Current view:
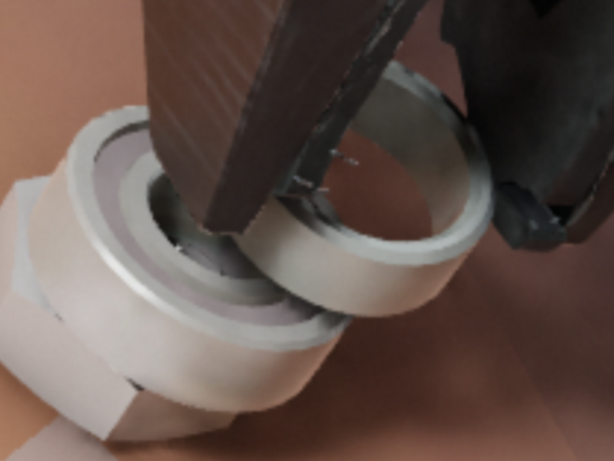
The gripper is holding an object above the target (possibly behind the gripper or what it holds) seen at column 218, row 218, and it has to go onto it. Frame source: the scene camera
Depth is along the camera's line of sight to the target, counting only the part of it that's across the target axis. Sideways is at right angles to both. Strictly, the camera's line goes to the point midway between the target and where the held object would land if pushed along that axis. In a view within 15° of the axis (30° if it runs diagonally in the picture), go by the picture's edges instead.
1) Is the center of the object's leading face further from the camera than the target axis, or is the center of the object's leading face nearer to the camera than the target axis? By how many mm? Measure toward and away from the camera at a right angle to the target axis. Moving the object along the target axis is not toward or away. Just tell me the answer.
4.0 mm further
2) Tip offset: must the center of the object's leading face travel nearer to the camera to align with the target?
Yes
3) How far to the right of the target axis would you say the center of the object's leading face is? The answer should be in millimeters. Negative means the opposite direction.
5.8
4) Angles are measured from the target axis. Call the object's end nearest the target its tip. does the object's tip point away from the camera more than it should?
yes
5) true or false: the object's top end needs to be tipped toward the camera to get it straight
false
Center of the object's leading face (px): (330, 209)
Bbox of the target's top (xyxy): [68, 100, 366, 344]
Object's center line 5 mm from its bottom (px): (360, 165)
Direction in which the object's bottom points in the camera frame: [-0.26, 0.66, 0.70]
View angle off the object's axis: 44°
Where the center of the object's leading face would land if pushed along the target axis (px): (312, 236)
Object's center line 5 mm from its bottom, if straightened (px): (365, 157)
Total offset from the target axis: 7.0 mm
